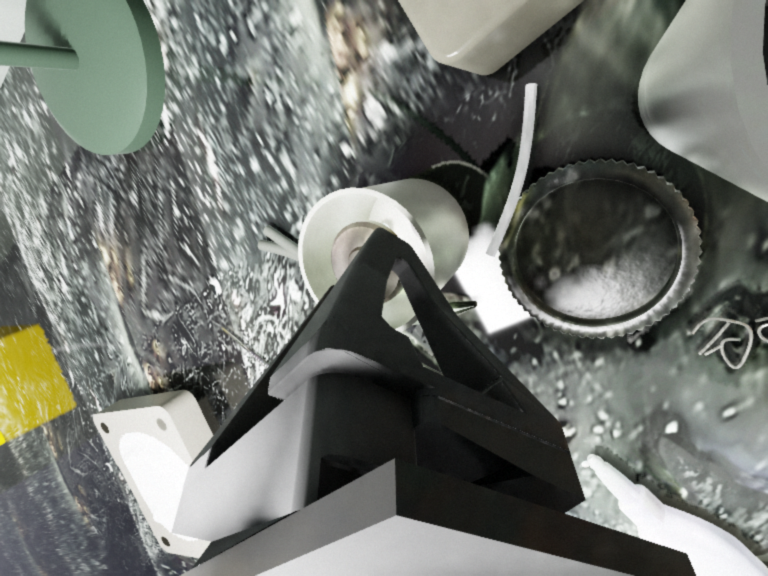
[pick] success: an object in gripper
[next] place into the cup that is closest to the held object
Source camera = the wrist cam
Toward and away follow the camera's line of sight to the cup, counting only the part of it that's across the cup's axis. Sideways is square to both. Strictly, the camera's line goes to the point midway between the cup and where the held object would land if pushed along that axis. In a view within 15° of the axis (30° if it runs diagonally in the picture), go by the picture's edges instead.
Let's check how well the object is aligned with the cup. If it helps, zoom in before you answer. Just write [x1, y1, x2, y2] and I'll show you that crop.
[240, 80, 510, 350]
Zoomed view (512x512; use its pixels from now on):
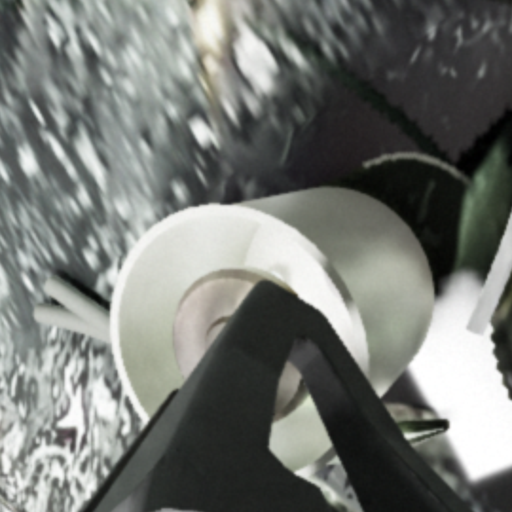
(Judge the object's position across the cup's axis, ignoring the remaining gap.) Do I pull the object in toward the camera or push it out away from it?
Push it out away from the camera, 8.6 mm.
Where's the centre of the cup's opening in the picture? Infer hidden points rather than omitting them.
[230, 353]
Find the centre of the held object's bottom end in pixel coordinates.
[250, 344]
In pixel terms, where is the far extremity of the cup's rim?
[140, 406]
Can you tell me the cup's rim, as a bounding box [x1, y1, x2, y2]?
[118, 214, 359, 478]
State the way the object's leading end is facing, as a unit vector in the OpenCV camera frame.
[0.47, -0.31, 0.83]
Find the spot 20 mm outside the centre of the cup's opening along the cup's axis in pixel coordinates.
[177, 384]
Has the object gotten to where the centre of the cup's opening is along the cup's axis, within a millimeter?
No
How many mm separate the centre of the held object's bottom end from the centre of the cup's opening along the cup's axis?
5.1 mm
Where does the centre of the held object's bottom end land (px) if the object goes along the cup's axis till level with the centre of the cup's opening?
[262, 337]
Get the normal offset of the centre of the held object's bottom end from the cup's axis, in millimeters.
8.6 mm
